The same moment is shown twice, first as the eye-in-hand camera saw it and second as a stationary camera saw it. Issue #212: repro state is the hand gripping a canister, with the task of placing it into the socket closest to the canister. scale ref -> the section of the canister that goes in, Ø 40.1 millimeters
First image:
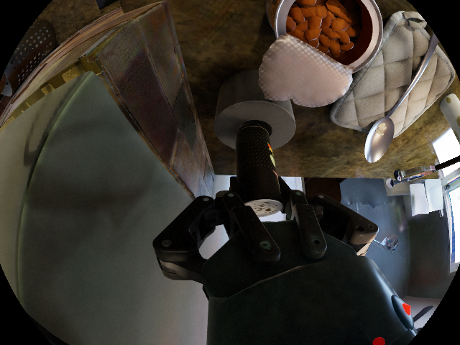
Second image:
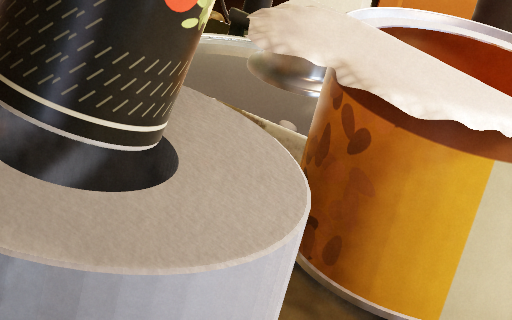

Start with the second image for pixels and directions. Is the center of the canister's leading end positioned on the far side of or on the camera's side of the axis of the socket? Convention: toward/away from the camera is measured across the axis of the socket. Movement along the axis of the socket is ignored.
Far side
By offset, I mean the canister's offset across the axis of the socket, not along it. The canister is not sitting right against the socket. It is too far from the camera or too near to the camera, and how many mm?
Too far from the camera, by 1.3 mm.
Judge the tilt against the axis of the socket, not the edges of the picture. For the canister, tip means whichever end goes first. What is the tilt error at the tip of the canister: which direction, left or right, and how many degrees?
Left, 9°
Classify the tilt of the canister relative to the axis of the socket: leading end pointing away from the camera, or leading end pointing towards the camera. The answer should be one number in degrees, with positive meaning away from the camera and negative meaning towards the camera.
-7
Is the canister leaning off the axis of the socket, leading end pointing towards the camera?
Yes
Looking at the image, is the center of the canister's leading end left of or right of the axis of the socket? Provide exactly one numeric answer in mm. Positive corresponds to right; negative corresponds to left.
-3.5
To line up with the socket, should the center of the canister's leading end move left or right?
Right
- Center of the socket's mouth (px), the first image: [254, 131]
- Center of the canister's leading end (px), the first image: [251, 136]
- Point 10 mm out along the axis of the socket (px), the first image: [255, 138]
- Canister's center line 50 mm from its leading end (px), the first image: [256, 171]
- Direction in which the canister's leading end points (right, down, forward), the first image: [-0.02, -0.82, 0.57]
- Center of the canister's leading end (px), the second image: [68, 106]
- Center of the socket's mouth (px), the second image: [79, 141]
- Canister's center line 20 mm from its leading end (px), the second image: [102, 15]
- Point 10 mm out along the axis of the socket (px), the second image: [88, 97]
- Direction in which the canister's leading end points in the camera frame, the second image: [-0.38, 0.88, 0.27]
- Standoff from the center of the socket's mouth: 6.6 mm
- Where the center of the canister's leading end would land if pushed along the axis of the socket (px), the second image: [62, 135]
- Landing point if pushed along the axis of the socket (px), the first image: [251, 131]
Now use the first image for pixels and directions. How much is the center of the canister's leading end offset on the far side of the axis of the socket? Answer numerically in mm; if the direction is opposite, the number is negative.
+0.3
